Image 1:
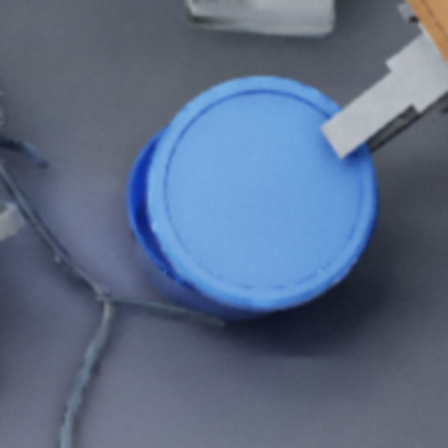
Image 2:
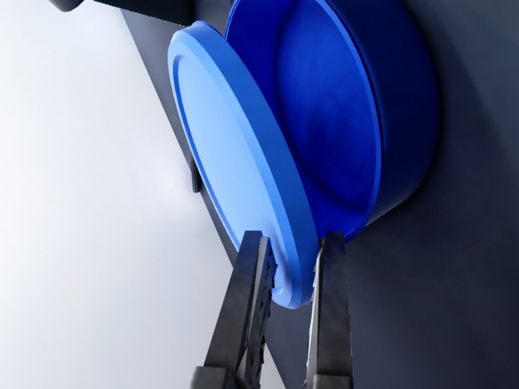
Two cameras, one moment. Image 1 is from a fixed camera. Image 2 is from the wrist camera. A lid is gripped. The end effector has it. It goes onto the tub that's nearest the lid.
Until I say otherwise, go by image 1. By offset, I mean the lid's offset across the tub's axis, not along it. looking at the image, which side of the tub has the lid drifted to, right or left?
right

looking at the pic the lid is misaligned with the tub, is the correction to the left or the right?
to the left

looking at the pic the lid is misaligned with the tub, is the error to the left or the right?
to the right

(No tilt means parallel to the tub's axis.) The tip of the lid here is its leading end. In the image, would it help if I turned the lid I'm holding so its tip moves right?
Yes

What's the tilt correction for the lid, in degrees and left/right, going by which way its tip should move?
2° right

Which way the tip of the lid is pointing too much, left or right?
It points too much to the left.

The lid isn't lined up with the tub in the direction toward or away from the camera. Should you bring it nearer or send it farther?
Farther

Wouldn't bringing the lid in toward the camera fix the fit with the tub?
No

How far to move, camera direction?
6.8 mm away from the camera.

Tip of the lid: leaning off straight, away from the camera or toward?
Away

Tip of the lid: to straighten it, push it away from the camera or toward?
Toward

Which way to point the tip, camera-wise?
Toward the camera.
